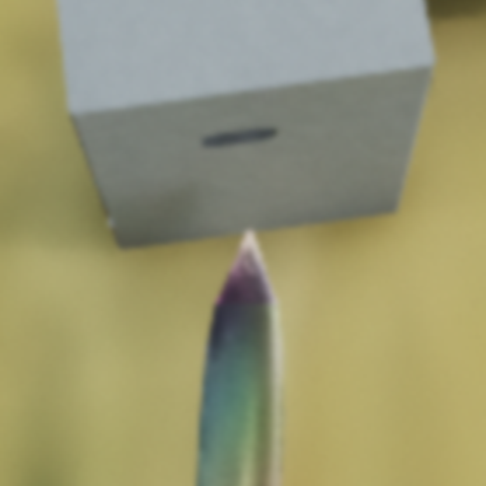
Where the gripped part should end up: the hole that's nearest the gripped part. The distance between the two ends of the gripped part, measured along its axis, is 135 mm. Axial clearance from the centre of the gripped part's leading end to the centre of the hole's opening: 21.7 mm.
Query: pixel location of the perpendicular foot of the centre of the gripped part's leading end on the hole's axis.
(252, 239)
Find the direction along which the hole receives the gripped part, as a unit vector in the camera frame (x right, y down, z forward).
[-0.13, -0.97, 0.21]
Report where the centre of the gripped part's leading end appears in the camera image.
(249, 230)
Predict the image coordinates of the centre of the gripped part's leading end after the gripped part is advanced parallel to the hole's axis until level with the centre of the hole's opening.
(235, 126)
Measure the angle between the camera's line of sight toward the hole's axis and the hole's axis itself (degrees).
59.2
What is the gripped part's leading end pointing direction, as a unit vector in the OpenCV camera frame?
[0.04, -0.97, 0.22]
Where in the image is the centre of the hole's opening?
(237, 137)
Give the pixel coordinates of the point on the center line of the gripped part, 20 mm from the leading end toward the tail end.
(245, 330)
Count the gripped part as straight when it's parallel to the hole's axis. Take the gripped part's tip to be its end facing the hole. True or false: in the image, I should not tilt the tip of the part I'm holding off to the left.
False
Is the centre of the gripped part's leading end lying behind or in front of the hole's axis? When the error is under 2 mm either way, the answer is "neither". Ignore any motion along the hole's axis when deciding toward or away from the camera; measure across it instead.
In front
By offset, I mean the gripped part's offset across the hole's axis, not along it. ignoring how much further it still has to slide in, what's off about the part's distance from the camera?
it's too close
